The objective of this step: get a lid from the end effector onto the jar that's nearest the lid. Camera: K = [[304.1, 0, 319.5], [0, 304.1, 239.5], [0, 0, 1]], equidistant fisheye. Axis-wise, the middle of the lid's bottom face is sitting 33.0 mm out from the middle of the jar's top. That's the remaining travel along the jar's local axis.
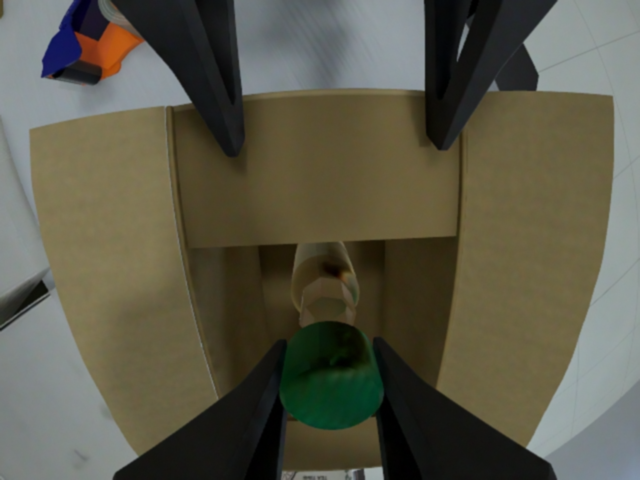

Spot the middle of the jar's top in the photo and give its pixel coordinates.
(327, 319)

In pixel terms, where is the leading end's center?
(329, 358)

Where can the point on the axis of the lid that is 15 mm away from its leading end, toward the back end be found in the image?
(330, 384)

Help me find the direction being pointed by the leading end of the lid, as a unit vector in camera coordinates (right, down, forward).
[0.02, -0.23, 0.97]

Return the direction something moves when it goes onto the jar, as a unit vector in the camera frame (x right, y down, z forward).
[-0.01, -0.28, 0.96]

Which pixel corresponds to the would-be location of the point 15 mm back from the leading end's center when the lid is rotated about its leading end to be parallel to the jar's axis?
(331, 386)

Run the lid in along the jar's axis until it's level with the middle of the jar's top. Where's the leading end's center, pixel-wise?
(327, 313)

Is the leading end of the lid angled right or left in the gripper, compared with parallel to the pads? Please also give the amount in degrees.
0°

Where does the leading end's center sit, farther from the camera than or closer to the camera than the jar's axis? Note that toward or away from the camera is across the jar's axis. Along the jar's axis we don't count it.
Closer
